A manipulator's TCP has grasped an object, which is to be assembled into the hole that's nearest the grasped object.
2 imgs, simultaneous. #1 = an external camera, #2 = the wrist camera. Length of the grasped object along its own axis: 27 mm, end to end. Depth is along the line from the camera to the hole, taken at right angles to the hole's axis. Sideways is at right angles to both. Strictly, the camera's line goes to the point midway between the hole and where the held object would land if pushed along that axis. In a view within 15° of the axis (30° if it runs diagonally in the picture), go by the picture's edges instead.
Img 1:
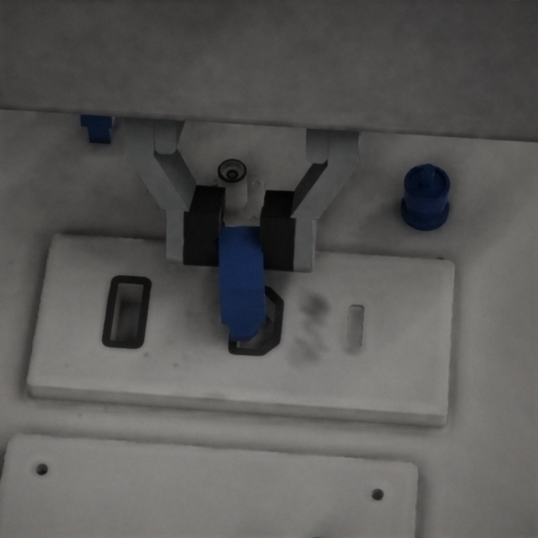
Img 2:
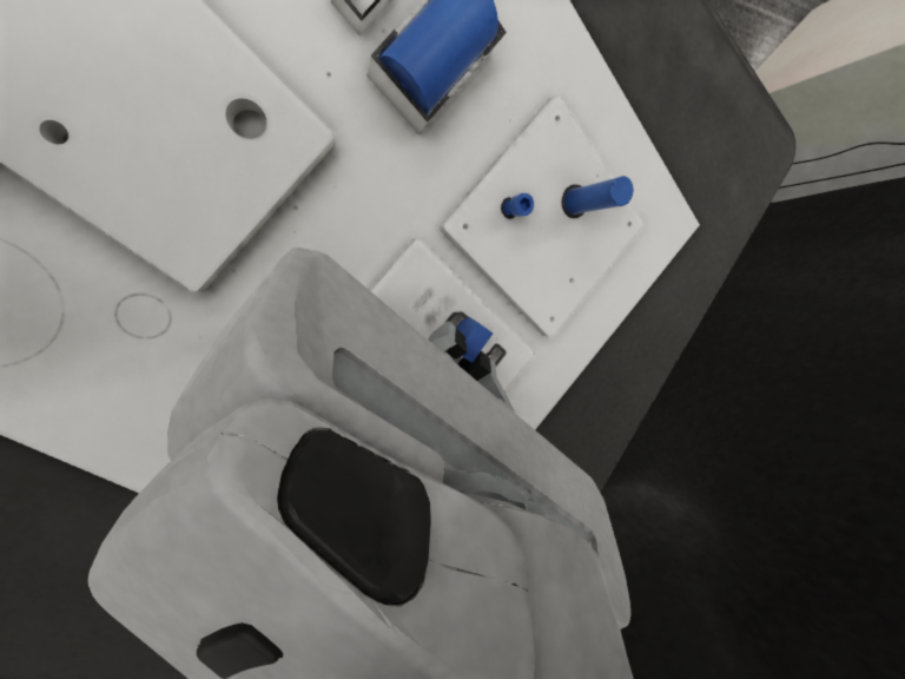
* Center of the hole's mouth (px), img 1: [256, 320]
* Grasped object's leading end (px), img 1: [243, 314]
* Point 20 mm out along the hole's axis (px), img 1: [255, 282]
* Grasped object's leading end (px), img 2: [460, 331]
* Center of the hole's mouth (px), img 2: [453, 327]
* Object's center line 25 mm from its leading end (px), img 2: [473, 342]
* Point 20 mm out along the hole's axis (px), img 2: [465, 333]
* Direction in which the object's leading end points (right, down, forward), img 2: [-0.29, -0.27, 0.92]
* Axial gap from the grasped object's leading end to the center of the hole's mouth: 3.4 mm
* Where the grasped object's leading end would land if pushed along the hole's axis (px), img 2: [458, 330]
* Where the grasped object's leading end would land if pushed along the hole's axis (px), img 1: [244, 321]

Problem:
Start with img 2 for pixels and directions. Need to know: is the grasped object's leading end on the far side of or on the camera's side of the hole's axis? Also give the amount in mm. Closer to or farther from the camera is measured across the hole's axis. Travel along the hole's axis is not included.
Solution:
Far side, 3.5 mm

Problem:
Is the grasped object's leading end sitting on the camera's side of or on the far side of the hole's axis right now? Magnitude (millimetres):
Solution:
Far side, 3.5 mm

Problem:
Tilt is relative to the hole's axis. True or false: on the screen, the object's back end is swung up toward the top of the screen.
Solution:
False

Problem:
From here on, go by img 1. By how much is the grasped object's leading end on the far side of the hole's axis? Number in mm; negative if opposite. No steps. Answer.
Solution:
-0.3
